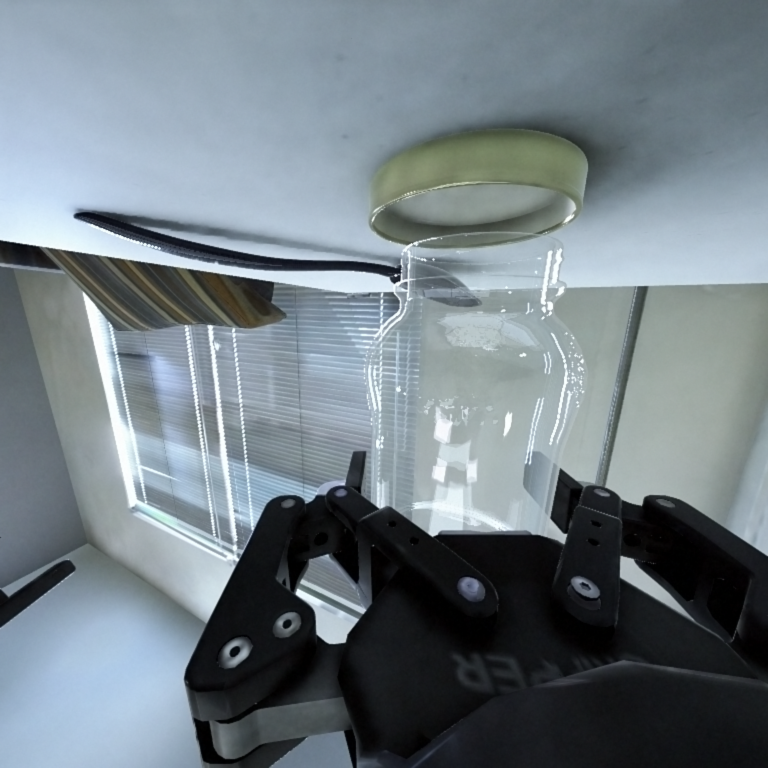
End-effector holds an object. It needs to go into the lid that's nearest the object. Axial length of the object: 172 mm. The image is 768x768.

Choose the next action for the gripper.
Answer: Move the object 4.8 mm to the left and 16.1 mm toward the viewer. Then guide it straight in.
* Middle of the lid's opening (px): [465, 226]
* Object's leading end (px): [476, 251]
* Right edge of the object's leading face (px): [560, 248]
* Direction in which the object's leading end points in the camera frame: [0.02, -0.97, -0.25]

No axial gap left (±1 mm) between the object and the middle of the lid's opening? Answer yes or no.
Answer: No
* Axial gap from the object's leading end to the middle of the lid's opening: 4.6 mm
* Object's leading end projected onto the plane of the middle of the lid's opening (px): [478, 238]
